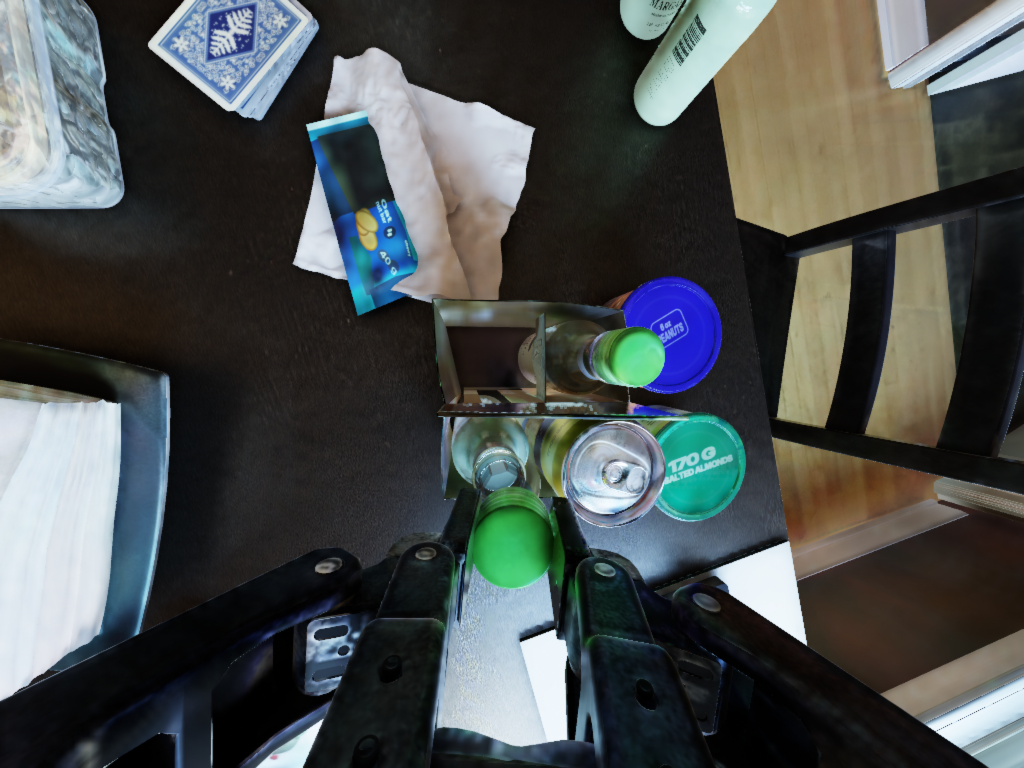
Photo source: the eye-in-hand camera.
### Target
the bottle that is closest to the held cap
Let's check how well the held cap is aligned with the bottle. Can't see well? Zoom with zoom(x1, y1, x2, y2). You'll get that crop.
zoom(420, 440, 550, 570)
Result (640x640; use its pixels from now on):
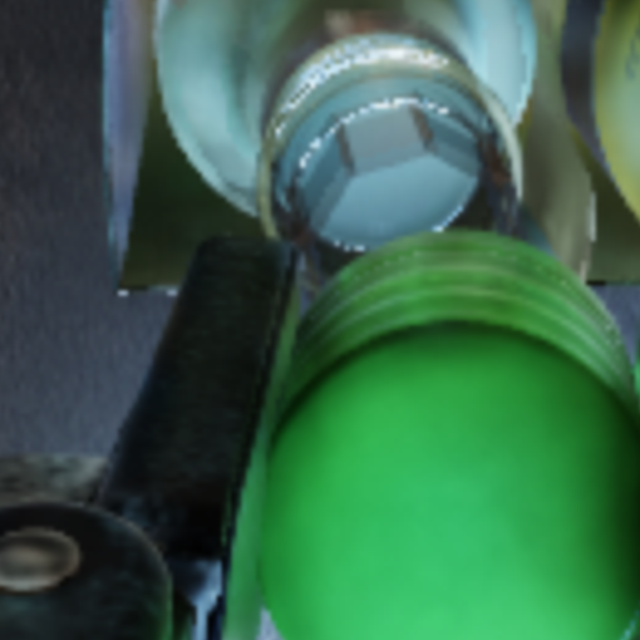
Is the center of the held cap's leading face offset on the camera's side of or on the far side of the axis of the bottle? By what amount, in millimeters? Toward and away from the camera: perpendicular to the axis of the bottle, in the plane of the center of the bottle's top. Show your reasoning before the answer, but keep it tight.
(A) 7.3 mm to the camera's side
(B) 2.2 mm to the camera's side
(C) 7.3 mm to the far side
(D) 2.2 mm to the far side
Leading end at [456, 407], bottle at [416, 259]
Gap along the axis ≈ 20.9 mm
Pushed straight on, it lands at [419, 285]
Its miss has a component of 25.4 px away from the camera
Scale that way ≈ 11.38 px/mm
Offset = 25.4 / 11.38 = 2.2 mm
Final answer: D
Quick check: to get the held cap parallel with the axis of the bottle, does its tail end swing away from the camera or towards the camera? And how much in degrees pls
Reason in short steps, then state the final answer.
Leading end at [456, 407]
10 mm back along its center line: [456, 472]
If it were straight, that would be at [479, 482]
The difference has a component of 16.7 px towards the camera
At about 14.46 px/mm, that's 16.7 / 14.46 = 1.2 mm
Its tail end leans asin(1.2 / 10) = 7° that way, so its leading end points away from the camera
Final answer: away, 7°
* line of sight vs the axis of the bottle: 24°
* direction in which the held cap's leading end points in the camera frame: [0.00, 0.00, 1.00]
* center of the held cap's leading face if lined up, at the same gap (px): [453, 376]
